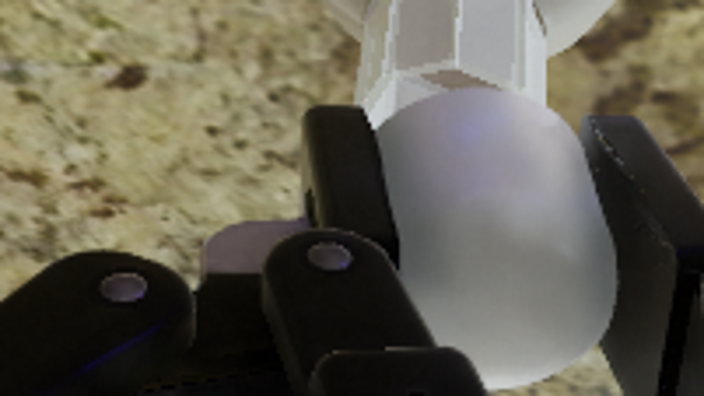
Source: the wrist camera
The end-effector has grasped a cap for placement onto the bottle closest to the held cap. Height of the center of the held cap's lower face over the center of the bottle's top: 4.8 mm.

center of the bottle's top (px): (447, 131)
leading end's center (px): (467, 184)
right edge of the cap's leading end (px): (587, 182)
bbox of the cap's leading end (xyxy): [348, 86, 586, 274]
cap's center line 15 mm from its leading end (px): (487, 268)
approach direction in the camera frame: [0.18, -0.64, 0.74]
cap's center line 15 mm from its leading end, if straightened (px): (461, 281)
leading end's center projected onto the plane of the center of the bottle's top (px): (469, 155)

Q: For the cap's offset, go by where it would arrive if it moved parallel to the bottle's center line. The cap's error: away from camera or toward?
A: Away from the camera.

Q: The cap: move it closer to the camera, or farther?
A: Closer

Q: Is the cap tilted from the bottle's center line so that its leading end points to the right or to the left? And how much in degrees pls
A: 10 degrees left

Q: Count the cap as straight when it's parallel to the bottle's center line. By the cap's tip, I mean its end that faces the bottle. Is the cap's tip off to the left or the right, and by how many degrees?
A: The left, 10°

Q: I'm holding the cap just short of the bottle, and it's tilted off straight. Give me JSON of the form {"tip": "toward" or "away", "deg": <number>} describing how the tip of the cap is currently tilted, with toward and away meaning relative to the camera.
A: {"tip": "away", "deg": 9}

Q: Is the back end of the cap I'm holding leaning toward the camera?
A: Yes.

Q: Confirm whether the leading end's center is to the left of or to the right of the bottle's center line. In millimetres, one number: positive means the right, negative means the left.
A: 2.8

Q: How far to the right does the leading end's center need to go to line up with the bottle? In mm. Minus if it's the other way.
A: -2.8
